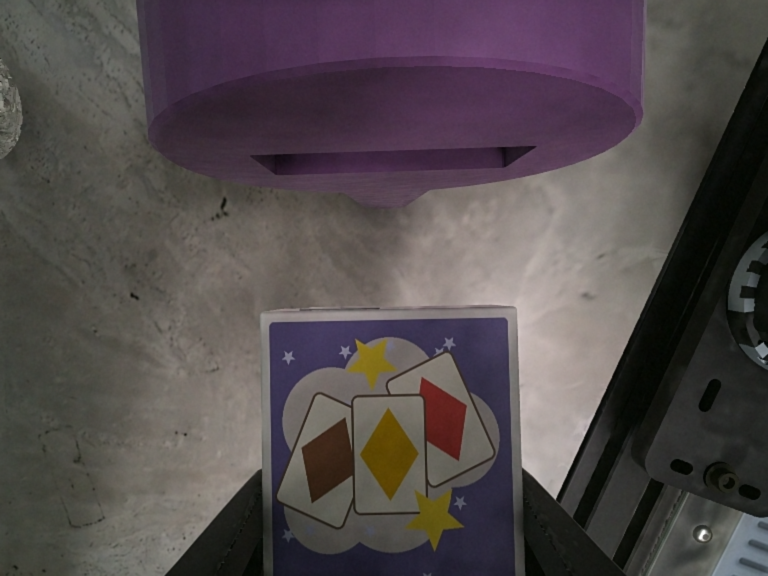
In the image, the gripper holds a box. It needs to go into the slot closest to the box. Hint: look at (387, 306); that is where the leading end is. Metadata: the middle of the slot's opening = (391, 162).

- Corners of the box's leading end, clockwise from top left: (258, 310), (280, 307), (493, 303), (518, 305)
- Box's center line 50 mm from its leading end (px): (392, 521)
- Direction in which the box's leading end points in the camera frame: [-0.02, -1.00, 0.02]
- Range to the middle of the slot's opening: 9.3 cm
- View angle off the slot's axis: 77.8°
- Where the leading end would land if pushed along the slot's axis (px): (383, 162)
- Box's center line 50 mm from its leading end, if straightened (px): (394, 506)
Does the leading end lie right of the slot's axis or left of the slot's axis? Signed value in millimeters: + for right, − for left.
-2.0
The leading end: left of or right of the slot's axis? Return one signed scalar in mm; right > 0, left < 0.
-2.0
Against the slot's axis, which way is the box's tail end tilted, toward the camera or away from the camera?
Toward
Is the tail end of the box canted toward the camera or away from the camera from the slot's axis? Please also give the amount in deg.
Toward, 6.7°
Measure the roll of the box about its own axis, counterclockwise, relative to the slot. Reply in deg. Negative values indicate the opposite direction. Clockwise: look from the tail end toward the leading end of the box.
0.2
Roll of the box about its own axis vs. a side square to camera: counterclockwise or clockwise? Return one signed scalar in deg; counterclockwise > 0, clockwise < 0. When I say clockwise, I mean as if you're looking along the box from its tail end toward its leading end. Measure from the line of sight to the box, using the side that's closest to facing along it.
-0.7
